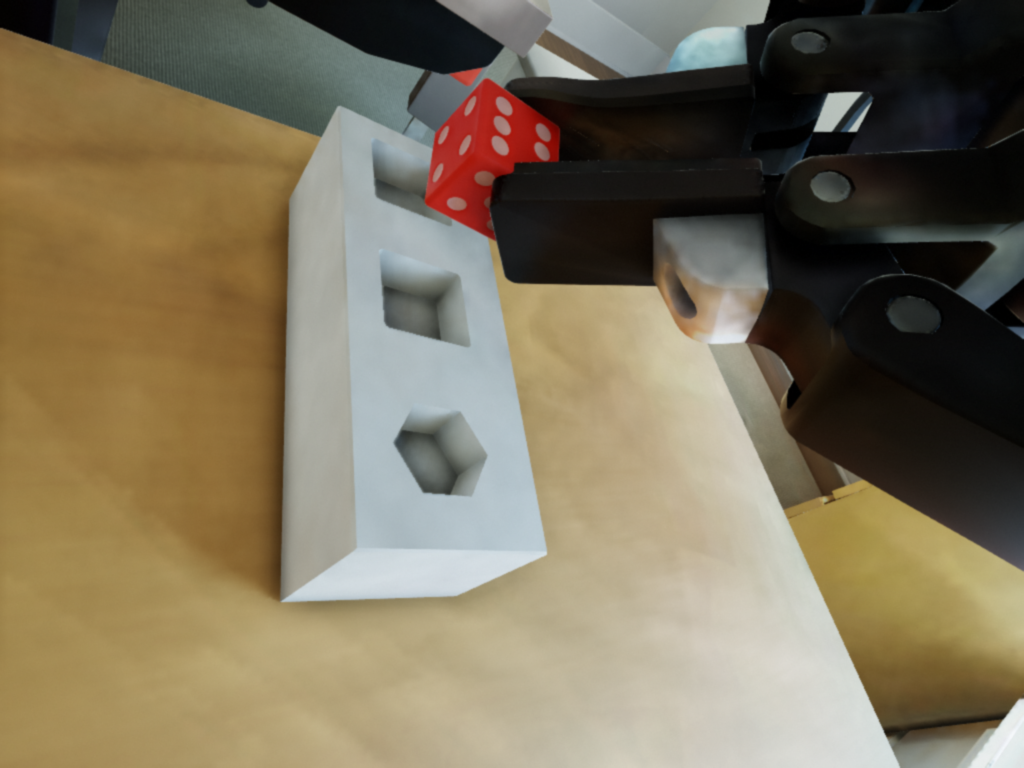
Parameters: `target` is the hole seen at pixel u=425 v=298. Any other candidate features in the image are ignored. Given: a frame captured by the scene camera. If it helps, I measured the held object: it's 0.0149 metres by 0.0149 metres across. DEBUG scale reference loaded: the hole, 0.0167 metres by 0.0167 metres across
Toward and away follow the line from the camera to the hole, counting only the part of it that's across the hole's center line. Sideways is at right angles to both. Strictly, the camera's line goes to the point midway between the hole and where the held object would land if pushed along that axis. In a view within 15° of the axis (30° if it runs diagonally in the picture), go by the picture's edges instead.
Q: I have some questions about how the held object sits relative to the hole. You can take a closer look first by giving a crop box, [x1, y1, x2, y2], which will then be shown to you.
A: [300, 0, 720, 420]
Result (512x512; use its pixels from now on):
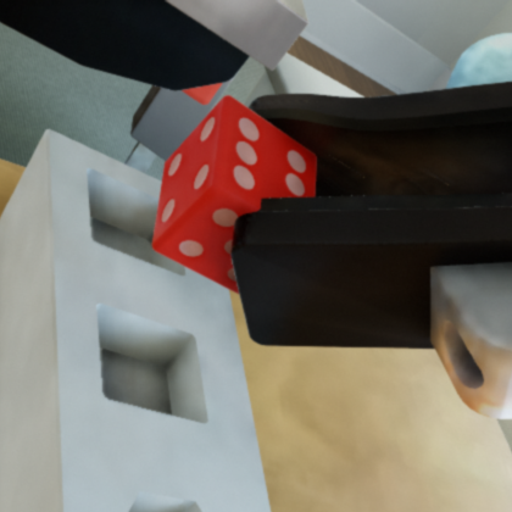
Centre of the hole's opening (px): (153, 363)
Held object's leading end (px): (203, 231)
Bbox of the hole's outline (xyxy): [96, 301, 208, 424]
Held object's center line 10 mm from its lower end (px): (247, 191)
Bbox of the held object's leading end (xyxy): [148, 161, 251, 299]
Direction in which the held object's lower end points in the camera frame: [-0.61, 0.26, 0.75]
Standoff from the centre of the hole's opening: 16.3 mm
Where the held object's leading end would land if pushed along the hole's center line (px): (144, 305)
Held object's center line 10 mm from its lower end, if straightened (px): (246, 177)
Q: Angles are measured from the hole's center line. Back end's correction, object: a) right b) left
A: b
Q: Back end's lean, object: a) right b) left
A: a
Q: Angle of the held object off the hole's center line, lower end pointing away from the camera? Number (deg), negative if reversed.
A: 11
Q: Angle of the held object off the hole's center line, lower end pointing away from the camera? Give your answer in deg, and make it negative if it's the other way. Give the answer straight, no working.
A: 11
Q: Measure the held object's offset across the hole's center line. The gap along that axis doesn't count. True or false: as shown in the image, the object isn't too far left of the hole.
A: False
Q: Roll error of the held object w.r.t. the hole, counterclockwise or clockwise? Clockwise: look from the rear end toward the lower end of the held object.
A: Clockwise
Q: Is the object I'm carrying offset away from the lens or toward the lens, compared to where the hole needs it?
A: It's offset away from the lens.
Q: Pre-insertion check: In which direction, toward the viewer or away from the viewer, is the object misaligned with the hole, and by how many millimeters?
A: Away from the viewer, 9.0 mm
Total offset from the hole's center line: 11.0 mm
